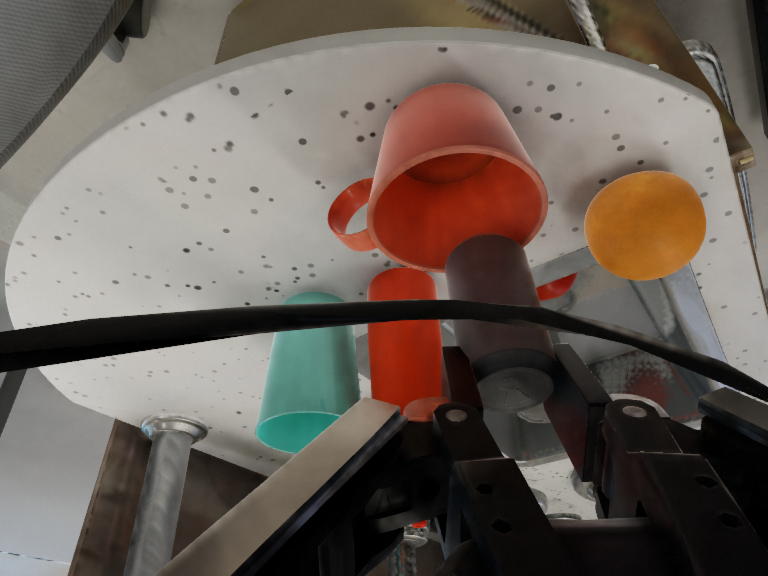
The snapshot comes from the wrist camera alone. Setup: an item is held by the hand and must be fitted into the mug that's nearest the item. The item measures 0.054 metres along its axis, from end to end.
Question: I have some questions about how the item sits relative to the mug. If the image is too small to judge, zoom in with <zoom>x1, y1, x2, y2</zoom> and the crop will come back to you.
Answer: <zoom>320, 90, 720, 490</zoom>
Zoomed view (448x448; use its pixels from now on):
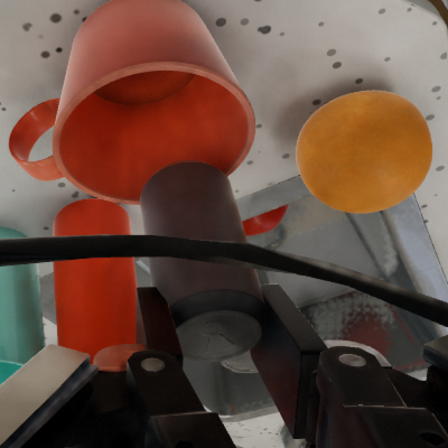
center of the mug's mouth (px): (152, 143)
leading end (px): (183, 188)
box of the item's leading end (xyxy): [143, 157, 224, 216]
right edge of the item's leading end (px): (224, 180)
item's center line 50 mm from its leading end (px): (212, 323)
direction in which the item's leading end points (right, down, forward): [-0.02, -0.71, 0.70]
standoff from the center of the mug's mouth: 3.3 mm
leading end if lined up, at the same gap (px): (154, 152)
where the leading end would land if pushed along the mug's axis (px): (182, 180)

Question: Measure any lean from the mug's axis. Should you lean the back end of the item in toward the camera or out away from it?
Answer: away

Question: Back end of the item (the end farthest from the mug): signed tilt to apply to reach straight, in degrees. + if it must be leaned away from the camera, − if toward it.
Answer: 7°

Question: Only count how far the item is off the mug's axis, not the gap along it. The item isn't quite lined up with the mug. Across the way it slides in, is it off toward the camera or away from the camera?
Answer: away

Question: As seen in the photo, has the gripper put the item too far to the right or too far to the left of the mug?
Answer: It has put it too far to the right.

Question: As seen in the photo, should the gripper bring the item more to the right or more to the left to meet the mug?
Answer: It should bring it more to the left.
